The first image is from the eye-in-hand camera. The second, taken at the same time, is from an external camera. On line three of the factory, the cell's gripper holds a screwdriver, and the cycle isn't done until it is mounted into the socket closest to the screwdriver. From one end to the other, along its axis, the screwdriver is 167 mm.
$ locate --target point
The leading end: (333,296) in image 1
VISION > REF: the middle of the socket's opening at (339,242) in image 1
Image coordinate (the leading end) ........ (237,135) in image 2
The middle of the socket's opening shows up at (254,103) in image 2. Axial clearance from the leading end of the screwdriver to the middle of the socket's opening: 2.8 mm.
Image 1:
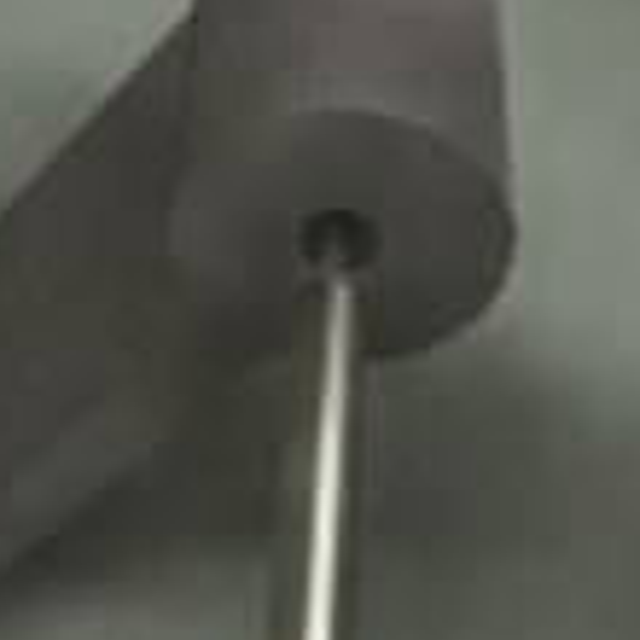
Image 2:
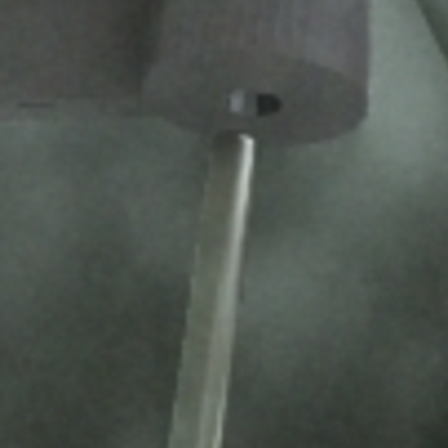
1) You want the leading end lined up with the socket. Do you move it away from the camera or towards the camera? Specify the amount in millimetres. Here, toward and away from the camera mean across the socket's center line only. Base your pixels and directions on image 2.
1.6 mm towards

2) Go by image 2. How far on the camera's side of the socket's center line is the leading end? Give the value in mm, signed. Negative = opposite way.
-1.6

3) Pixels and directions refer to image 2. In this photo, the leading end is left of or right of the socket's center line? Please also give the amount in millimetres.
1.3 mm left

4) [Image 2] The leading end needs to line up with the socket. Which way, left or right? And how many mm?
1.3 mm right

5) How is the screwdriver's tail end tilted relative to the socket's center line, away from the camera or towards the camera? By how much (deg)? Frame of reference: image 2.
0°

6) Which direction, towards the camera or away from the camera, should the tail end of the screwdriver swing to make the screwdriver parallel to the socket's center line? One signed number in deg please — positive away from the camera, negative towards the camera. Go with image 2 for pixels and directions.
0

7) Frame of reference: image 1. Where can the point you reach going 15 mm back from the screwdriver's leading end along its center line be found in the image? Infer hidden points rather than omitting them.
(321,487)

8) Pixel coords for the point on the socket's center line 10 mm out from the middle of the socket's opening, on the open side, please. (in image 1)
(335,359)

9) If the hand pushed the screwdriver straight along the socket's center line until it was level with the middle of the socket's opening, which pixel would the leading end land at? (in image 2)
(240,109)

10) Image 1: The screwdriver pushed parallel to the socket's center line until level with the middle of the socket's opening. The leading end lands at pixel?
(334,265)
